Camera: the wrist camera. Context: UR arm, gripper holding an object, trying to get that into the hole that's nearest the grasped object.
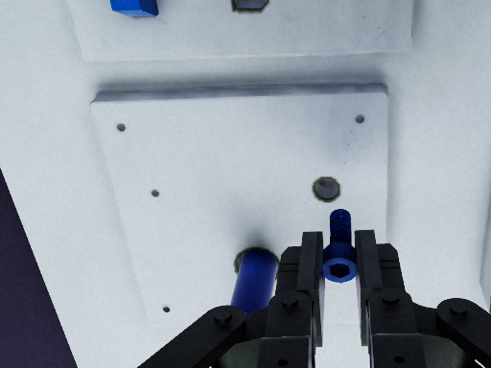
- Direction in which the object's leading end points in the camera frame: [0.03, -0.70, 0.71]
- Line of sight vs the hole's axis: 29°
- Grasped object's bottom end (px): (340,215)
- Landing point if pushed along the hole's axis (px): (340,189)
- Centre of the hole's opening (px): (326,189)
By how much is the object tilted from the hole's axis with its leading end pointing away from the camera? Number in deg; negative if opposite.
-10
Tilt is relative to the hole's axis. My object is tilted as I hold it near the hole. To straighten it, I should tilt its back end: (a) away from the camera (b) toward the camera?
b
